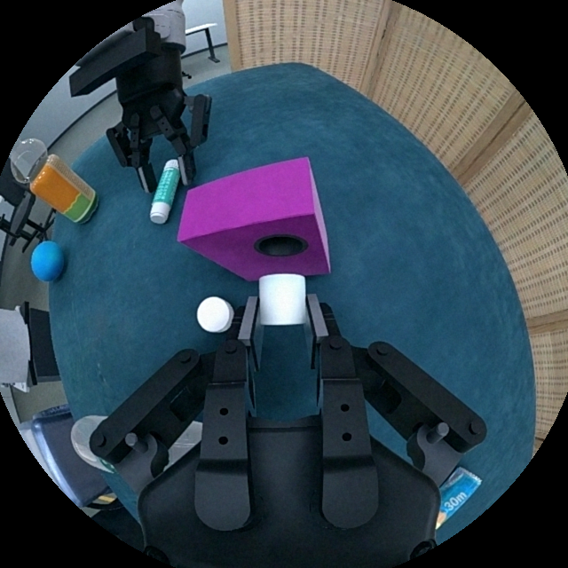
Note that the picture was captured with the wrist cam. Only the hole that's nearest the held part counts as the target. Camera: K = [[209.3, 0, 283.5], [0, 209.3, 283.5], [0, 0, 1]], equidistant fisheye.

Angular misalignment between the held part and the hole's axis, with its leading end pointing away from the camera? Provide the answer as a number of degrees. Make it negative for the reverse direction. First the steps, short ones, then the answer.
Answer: If it were straight, the held part would be seen about 75° from end-on
It's seen about 79° from end-on
Its tail end leans 79 - 75 = 4° away from the camera, so its leading end points toward the camera
Final answer: -4

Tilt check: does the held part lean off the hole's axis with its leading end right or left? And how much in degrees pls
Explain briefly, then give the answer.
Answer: Leading end at (282, 278)
20 mm back along its center line: (283, 314)
If it were straight, that would be at (282, 314)
The difference has a component of 0.3 px right
At about 1.85 px/mm, that's 0.3 / 1.85 = 0.2 mm
Its tail end leans asin(0.2 / 20) = 1° that way, so its leading end points left
Final answer: left, 1 degree
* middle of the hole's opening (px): (280, 246)
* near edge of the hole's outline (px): (280, 236)
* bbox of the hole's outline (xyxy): [258, 236, 303, 255]
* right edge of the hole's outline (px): (303, 246)
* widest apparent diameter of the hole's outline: 45 px
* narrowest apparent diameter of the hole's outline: 18 px
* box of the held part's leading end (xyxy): [259, 273, 304, 282]

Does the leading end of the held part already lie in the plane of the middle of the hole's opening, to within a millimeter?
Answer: no
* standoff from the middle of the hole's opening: 18.7 mm
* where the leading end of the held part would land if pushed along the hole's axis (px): (281, 247)
